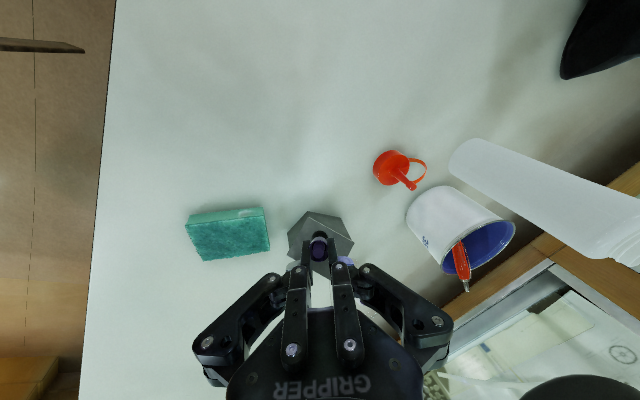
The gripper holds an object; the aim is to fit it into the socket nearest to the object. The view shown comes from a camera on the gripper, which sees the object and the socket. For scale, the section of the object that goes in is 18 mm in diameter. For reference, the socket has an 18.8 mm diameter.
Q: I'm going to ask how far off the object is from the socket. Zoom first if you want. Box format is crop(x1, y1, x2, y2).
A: crop(260, 190, 360, 290)
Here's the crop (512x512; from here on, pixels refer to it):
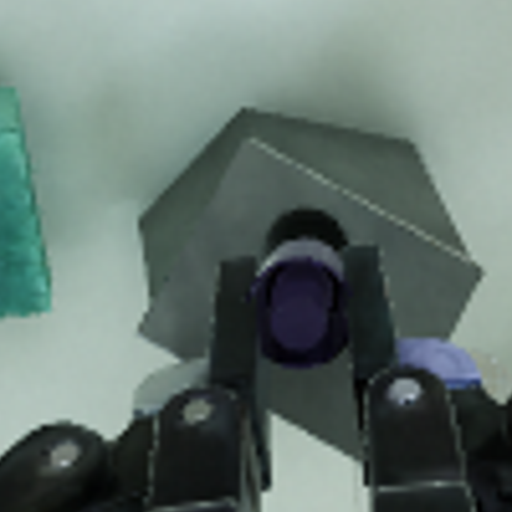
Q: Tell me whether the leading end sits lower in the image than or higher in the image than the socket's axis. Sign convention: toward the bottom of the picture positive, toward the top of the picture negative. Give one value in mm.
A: +2
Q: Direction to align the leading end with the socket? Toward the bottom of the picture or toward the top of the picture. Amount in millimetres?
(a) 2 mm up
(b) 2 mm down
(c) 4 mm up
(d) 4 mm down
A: a
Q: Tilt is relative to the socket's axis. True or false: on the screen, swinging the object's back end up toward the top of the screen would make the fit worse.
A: False
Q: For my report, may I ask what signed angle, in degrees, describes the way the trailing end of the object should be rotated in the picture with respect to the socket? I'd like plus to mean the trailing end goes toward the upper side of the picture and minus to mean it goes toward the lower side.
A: +7°
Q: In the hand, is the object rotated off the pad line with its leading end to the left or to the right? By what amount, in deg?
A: Right, 2 degrees
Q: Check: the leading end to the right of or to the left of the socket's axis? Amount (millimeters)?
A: Right, 1 mm
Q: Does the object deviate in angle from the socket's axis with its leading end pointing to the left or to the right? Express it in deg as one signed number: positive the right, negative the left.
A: 0
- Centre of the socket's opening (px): x=305, y=250
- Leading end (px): x=305, y=278
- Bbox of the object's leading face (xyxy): [263, 237, 346, 319]
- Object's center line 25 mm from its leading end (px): x=299, y=317
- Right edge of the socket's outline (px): x=348, y=250
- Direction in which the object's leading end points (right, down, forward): [0.04, -0.03, 1.00]
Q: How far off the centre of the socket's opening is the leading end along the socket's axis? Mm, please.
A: Unclear from nearly end-on: about 31 to 55 mm. A look from the side would help.
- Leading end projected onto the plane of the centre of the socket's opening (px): x=310, y=259
